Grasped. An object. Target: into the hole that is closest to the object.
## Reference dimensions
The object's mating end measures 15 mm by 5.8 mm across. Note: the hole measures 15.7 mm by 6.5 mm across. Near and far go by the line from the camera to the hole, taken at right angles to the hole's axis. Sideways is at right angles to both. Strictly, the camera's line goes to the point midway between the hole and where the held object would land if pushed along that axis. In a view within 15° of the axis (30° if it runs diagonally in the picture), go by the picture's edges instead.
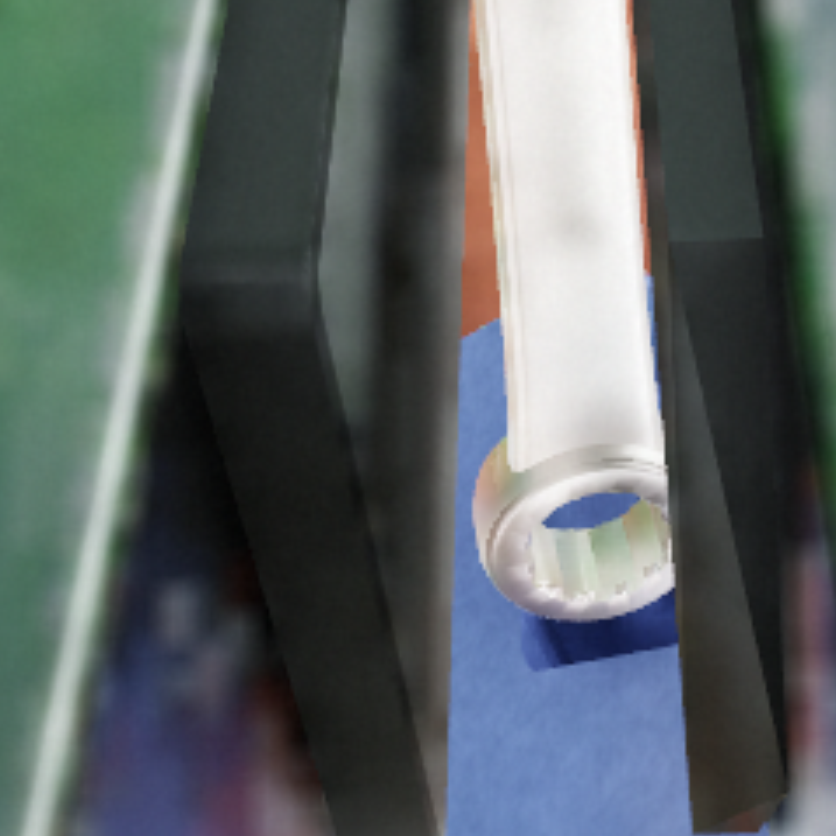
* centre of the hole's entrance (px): [626, 610]
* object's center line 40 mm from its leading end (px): [554, 107]
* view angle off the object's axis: 38 degrees
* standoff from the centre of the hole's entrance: 9.3 mm
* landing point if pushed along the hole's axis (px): [634, 663]
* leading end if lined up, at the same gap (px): [590, 537]
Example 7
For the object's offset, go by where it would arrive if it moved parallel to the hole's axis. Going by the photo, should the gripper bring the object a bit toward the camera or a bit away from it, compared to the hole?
A bit away from the camera, 3.9 mm.
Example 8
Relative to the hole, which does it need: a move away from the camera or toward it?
away
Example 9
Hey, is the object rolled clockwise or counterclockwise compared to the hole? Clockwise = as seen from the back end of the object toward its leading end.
counterclockwise
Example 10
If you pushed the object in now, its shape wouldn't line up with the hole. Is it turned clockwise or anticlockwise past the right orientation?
It's turned anticlockwise past it.
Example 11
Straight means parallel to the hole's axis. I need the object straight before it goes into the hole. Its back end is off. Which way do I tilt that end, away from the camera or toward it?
Toward the camera.
